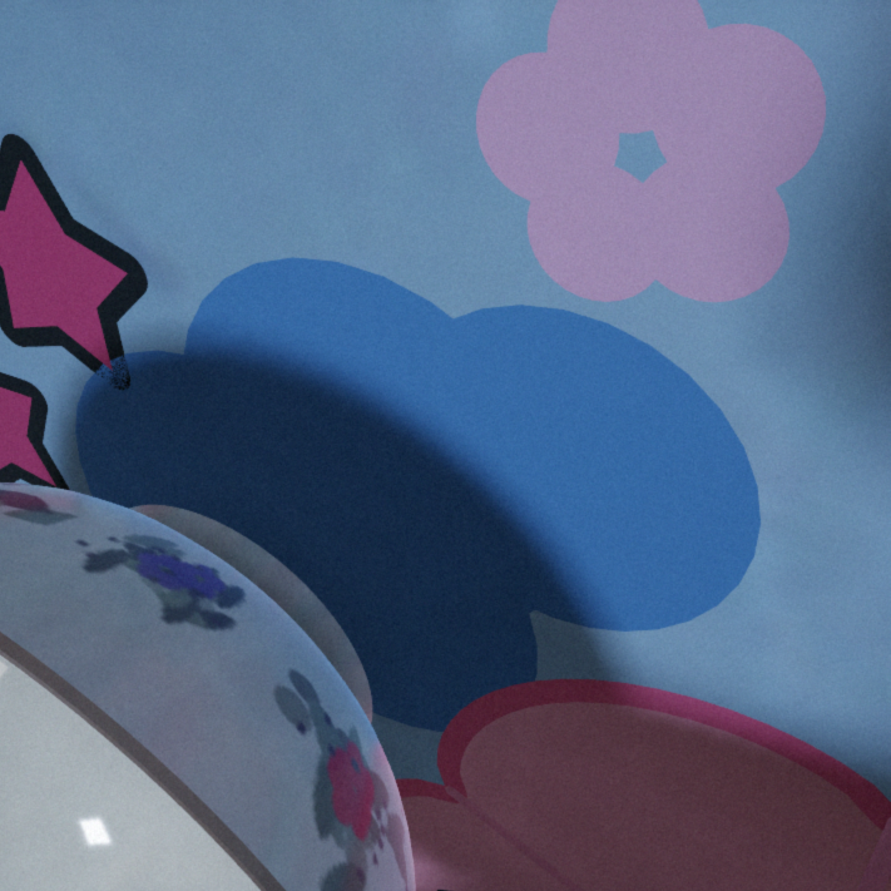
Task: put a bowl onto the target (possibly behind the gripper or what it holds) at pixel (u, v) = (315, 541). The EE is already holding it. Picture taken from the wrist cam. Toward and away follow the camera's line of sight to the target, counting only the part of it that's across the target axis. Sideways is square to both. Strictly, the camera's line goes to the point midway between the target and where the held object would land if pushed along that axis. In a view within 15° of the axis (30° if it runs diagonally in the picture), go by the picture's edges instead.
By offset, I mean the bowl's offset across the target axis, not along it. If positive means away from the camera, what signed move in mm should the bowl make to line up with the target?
+8 mm
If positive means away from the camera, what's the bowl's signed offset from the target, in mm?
-8 mm
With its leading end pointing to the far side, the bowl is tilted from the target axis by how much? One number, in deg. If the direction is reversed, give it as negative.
1
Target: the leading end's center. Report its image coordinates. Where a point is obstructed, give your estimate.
[229, 639]
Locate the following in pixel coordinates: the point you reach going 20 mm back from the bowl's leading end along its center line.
[124, 757]
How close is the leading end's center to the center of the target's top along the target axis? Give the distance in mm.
25 mm
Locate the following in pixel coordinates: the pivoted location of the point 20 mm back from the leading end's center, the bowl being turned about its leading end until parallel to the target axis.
[124, 758]
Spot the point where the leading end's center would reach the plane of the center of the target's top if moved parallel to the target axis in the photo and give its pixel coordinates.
[340, 514]
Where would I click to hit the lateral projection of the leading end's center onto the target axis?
[208, 662]
